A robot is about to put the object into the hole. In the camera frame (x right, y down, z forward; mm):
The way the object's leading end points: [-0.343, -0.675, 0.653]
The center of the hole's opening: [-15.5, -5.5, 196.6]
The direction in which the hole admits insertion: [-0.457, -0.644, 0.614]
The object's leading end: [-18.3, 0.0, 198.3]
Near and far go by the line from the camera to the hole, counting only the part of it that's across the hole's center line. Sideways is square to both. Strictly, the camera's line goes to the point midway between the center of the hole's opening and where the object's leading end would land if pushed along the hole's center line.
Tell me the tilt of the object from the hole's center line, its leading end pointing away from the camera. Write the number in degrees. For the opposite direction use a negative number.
3

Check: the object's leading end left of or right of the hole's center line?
Left

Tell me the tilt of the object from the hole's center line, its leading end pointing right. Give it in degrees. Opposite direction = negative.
7

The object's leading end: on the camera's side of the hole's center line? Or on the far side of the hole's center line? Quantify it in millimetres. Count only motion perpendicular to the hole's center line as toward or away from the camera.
4 mm to the far side
